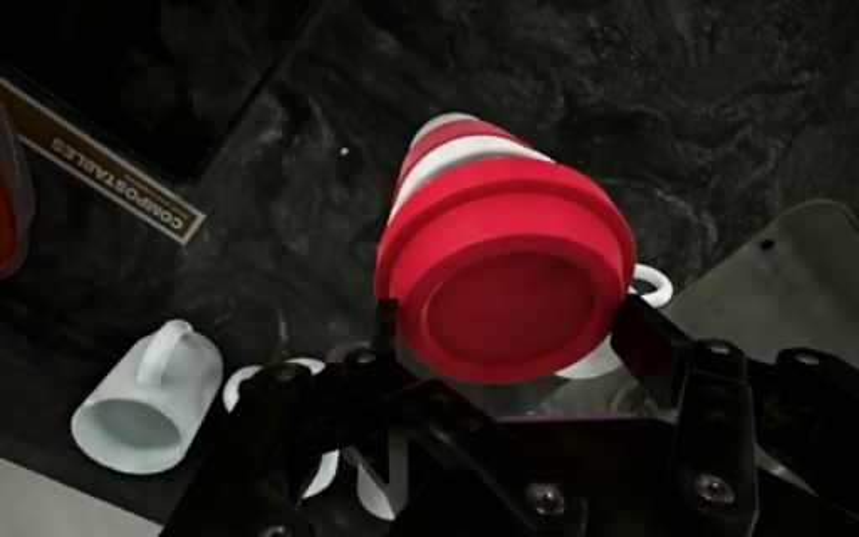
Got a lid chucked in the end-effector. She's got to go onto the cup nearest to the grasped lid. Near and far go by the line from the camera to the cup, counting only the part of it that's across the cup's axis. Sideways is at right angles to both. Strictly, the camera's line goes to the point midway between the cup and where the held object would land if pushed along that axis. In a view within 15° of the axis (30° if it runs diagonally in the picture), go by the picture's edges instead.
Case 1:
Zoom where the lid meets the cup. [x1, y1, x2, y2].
[340, 80, 700, 440]
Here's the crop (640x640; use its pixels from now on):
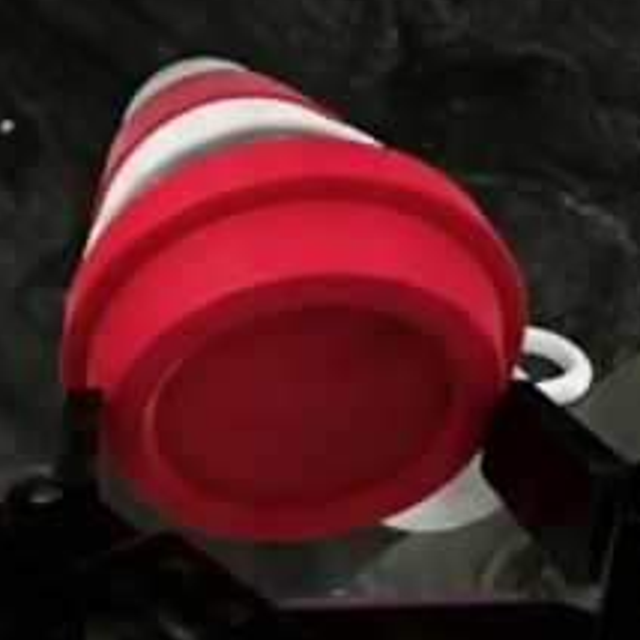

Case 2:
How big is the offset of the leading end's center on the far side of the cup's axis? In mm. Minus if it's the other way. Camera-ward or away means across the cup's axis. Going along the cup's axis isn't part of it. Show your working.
Leading end at [280, 329], cup at [266, 307]
Gap along the axis ≈ 16.1 mm
Pushed straight on, it lands at [268, 299]
Its miss has a component of 7.6 px nearer to the camera
Scale that way ≈ 3.74 px/mm
Offset = 7.6 / 3.74 = 2.0 mm
Answer: -2.0

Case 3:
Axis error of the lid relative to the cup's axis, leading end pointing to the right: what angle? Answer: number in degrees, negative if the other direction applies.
6

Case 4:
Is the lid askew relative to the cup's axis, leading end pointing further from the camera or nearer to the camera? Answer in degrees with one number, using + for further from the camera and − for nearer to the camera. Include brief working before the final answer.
If it were straight, the lid would be seen about 29° from end-on
It's seen about 43° from end-on
Its rear end leans 43 - 29 = 14° further from the camera, so its leading end points nearer to the camera
Answer: -14
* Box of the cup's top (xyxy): [80, 119, 452, 460]
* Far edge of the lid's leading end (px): [334, 454]
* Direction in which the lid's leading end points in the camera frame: [-0.04, -0.66, 0.75]
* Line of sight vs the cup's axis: 27°
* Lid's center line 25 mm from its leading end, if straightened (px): [304, 387]
